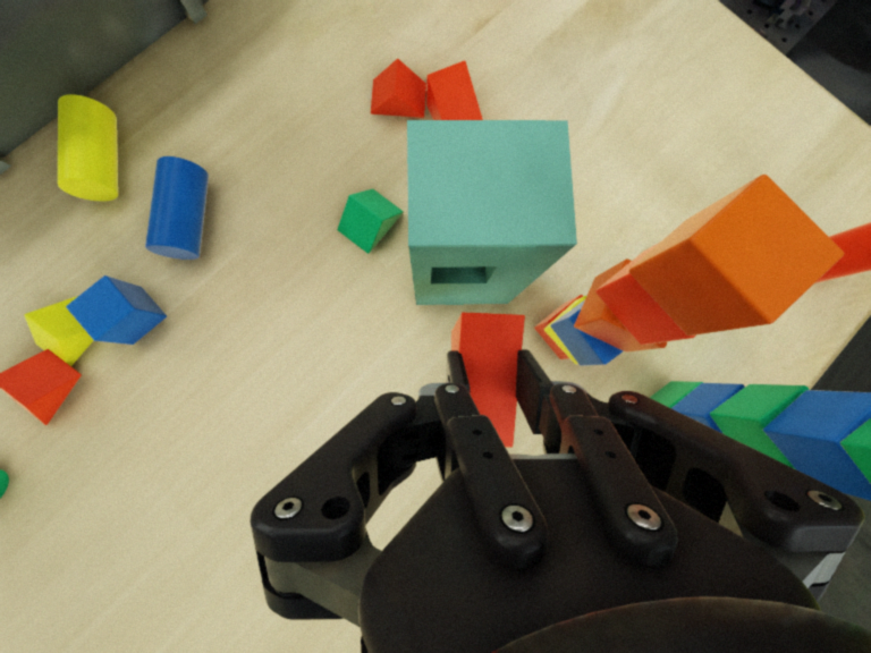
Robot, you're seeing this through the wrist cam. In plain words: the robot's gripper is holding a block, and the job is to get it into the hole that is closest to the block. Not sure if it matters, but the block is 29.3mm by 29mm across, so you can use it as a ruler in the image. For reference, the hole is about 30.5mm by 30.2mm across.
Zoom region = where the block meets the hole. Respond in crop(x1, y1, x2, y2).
crop(350, 210, 630, 490)
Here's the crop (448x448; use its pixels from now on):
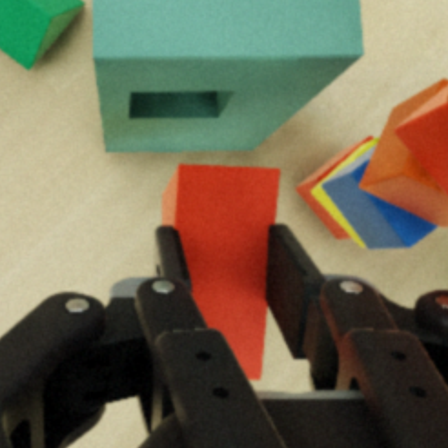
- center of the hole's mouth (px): (178, 106)
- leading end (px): (216, 182)
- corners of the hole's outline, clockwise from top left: (130, 92), (236, 91), (218, 117), (128, 118)
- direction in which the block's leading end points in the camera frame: [0.00, -0.95, 0.32]
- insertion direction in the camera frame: [-0.02, -0.99, 0.13]
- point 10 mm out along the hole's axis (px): (179, 137)
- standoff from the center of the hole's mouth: 25 mm
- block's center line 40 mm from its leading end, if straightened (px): (222, 316)
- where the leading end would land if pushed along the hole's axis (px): (213, 103)
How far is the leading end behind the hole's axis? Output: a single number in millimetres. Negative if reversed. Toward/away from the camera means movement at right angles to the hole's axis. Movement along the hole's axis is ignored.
-1
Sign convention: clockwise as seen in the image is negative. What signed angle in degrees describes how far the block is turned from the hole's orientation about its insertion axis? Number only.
-6
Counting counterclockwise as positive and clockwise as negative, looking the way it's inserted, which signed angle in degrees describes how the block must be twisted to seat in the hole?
6°
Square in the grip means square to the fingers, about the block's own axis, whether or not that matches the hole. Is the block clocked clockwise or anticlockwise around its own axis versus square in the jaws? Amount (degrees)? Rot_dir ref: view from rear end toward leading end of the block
clockwise, 5°
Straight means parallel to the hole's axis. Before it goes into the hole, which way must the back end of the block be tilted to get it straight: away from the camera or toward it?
The back end must be tilted 11° away from the camera.
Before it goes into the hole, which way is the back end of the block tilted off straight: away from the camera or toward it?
The back end is tilted 11° toward the camera.
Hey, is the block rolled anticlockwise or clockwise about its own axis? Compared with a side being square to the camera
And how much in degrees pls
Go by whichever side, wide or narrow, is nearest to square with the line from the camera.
clockwise, 16°
